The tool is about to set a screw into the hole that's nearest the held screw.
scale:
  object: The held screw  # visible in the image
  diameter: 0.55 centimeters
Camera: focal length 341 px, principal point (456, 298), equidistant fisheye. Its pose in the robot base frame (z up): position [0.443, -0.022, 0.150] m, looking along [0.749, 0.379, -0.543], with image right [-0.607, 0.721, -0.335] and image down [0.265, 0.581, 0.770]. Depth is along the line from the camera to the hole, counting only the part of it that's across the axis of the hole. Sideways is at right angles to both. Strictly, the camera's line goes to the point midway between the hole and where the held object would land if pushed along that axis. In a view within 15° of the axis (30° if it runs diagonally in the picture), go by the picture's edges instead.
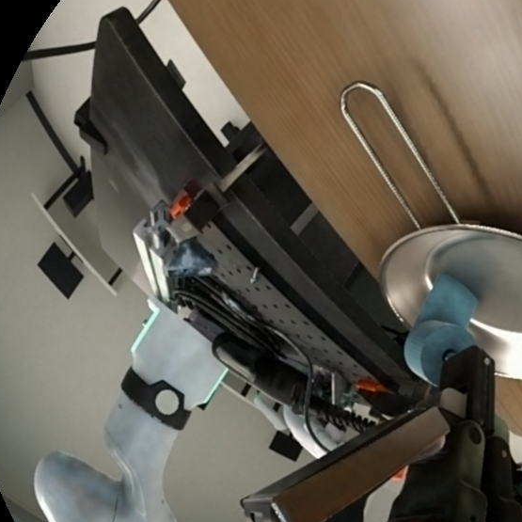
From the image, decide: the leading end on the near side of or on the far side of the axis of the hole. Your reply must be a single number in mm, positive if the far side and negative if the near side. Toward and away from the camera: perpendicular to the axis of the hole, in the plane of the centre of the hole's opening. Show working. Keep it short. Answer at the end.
Leading end at (450, 358), hole at (450, 357)
Gap along the axis ≈ 3.9 mm
Pushed straight in, it lands at (446, 357)
Its miss has a component of 3.3 px to the near side
Scale that way ≈ 1.8 px/mm
Offset = 3.3 / 1.8 = 1.8 mm
Final answer: -1.8
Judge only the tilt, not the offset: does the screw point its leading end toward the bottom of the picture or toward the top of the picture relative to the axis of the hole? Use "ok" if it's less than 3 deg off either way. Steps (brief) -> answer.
Leading end at (450, 358)
20 mm back along its center line: (475, 360)
If it were straight, that would be at (470, 367)
The difference has a component of 8.0 px toward the top of the picture
At about 2.32 px/mm, that's 8.0 / 2.32 = 3.4 mm
Its tail end leans asin(3.4 / 20) = 10° that way, so its leading end points toward the bottom of the picture
Final answer: down
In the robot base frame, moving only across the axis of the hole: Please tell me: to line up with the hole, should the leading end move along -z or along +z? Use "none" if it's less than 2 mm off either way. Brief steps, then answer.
Move toward the bottom of the picture ≈ -0.7 mm, along [0.36, 0.17, 0.92]
Move to the far side ≈ 1.9 mm, along [-0.06, 0.98, -0.16]
z: -0.7 × 0.92 + 1.9 × -0.16 = -0.9 mm
Final answer: none
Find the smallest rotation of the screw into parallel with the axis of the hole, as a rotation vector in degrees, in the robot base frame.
[1, 10, 2]
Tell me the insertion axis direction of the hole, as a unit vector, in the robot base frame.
[0.93, 0.00, -0.36]
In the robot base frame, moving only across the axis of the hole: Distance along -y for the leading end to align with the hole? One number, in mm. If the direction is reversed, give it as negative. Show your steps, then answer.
Move toward the bottom of the picture ≈ -0.7 mm, along [0.36, 0.17, 0.92]
Move to the far side ≈ 1.9 mm, along [-0.06, 0.98, -0.16]
y: -0.7 × 0.17 + 1.9 × 0.98 = 1.7 mm
Final answer: -1.7
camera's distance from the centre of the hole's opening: 16.9 cm
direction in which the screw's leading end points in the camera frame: [-0.56, 0.10, 0.83]
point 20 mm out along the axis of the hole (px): (469, 365)
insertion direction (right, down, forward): [-0.45, -0.03, 0.89]
